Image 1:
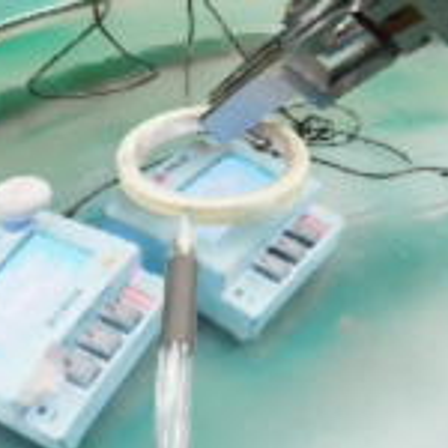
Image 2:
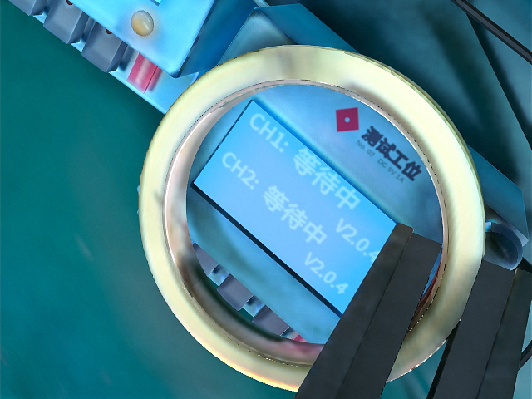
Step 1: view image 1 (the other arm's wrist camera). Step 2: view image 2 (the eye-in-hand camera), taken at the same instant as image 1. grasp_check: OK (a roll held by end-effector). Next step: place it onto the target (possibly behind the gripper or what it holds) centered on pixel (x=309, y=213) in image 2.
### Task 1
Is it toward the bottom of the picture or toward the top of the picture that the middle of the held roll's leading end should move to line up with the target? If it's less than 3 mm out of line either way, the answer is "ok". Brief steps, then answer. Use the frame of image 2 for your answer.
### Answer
Leading end at (305, 219), target at (309, 213)
Gap along the axis ≈ 14.3 mm
Pushed straight on, it lands at (318, 202)
Its miss has a component of 11.8 px toward the top of the picture
Scale that way ≈ 3.02 px/mm
Offset = 11.8 / 3.02 = 3.9 mm
=> down
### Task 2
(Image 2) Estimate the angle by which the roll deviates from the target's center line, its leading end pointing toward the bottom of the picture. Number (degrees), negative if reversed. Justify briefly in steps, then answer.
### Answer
Leading end at (305, 219)
10 mm back along its center line: (294, 229)
If it were straight, that would be at (294, 233)
The difference has a component of 4.0 px toward the top of the picture
At about 3.42 px/mm, that's 4.0 / 3.42 = 1.2 mm
Its tail end leans asin(1.2 / 10) = 7° that way, so its leading end points toward the bottom of the picture
=> 7
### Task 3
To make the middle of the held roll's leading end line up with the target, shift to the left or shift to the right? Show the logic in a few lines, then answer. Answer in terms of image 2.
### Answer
Leading end at (305, 219), target at (309, 213)
Gap along the axis ≈ 14.3 mm
Pushed straight on, it lands at (318, 202)
Its miss has a component of 9.3 px to the right
Scale that way ≈ 3.16 px/mm
Offset = 9.3 / 3.16 = 2.9 mm
=> left
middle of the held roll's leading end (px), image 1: (212, 167)
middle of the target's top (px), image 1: (217, 190)
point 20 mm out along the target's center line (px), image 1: (221, 163)
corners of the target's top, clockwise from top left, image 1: (99, 211), (211, 129), (322, 182), (224, 274)
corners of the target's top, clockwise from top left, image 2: (253, 6), (531, 242), (355, 386), (134, 190)
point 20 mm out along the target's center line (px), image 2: (289, 238)
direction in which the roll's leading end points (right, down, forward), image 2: [0.34, -0.22, 0.91]
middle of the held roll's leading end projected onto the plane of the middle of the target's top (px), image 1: (209, 187)
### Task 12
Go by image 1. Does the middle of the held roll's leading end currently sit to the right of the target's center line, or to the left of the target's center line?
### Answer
left
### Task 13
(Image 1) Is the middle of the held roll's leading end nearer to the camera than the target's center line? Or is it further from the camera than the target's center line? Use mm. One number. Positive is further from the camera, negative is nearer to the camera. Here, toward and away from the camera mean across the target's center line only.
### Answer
2.4
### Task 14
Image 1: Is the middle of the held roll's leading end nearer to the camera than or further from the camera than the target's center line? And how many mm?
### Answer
further, 2.4 mm
